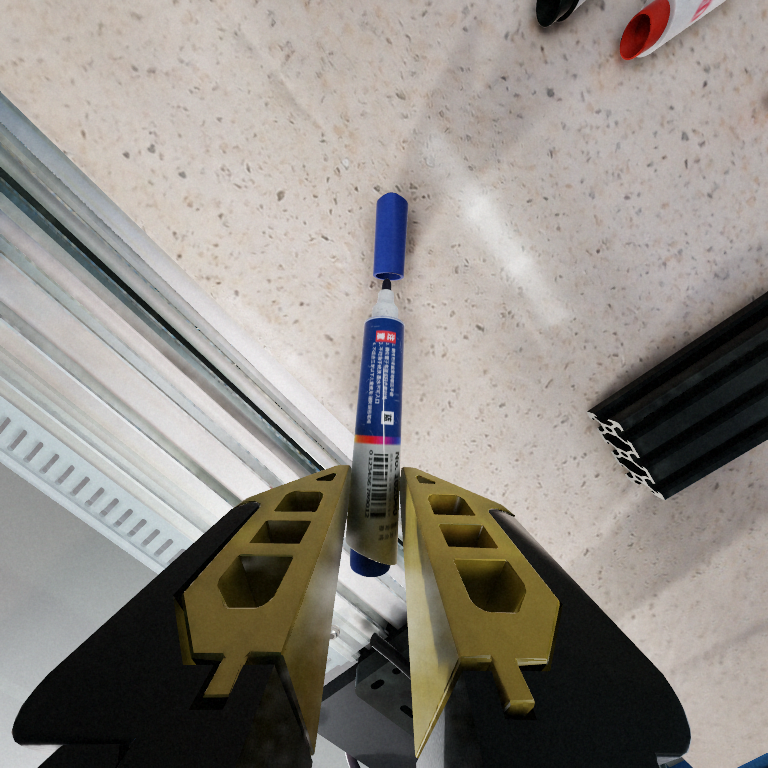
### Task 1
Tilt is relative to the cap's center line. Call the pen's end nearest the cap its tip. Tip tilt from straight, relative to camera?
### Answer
23° away from the camera.

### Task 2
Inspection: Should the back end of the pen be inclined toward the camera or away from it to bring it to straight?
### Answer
The back end should be inclined 23° away from the camera.

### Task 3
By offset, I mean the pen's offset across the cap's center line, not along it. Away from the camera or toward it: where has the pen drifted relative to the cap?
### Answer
Toward it
